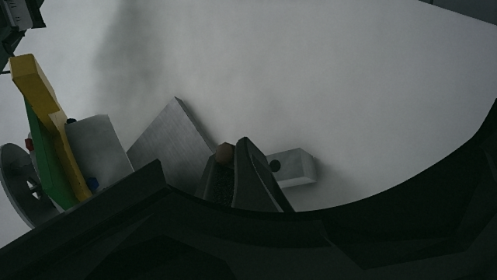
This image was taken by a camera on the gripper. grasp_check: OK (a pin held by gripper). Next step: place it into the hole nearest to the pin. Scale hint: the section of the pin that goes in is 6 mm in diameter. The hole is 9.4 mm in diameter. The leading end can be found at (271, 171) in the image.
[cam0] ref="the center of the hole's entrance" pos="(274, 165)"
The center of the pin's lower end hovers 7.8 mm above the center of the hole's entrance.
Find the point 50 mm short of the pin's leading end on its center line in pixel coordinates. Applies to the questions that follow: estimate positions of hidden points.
(233, 157)
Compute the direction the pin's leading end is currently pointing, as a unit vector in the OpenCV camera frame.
[0.48, 0.25, 0.84]
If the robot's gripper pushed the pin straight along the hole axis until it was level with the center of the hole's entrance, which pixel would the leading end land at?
(275, 172)
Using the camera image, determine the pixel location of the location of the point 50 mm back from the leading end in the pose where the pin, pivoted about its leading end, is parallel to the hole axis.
(233, 158)
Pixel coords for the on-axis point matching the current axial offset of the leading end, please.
(270, 164)
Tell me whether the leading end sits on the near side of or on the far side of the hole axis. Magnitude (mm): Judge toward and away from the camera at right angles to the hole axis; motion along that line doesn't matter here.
Near side, 2.4 mm
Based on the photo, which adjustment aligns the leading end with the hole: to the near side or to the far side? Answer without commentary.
Far side
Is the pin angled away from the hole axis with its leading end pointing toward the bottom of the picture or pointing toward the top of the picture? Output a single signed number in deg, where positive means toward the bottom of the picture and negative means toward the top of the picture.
1.0
